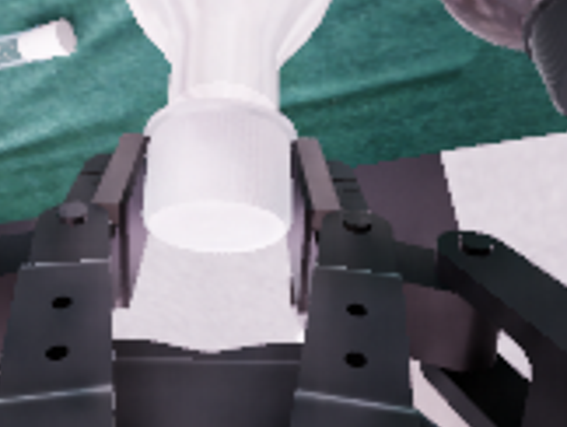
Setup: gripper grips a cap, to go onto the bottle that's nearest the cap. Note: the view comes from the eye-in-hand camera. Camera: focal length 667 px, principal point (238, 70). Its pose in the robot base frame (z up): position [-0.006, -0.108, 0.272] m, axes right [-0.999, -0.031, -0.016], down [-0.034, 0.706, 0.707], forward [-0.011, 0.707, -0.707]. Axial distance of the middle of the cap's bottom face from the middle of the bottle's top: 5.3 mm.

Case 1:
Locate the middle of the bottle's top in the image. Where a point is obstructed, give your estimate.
(222, 121)
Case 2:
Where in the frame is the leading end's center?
(220, 137)
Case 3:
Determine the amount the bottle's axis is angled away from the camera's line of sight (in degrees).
49.4°
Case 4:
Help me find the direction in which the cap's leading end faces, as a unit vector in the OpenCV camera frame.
[0.02, -0.82, 0.57]
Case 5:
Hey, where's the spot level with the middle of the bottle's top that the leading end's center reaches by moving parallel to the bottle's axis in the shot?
(221, 120)
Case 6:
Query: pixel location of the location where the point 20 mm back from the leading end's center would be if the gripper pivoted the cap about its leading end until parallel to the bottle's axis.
(217, 211)
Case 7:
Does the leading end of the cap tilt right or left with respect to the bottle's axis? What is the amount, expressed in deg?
0.0°
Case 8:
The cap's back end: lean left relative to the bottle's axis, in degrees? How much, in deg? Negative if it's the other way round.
0.0
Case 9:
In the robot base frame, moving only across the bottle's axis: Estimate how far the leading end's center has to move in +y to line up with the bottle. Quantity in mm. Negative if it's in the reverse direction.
0.4
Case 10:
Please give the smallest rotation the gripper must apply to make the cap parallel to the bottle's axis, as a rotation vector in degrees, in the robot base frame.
[10, 0, 0]
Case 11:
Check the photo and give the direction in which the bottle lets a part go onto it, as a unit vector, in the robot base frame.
[0.00, 0.00, -1.00]
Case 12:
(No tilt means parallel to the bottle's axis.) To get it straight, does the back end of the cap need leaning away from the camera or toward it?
Toward the camera
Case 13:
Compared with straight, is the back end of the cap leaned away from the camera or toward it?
Away from the camera
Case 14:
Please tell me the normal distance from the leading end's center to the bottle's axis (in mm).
0.4 mm
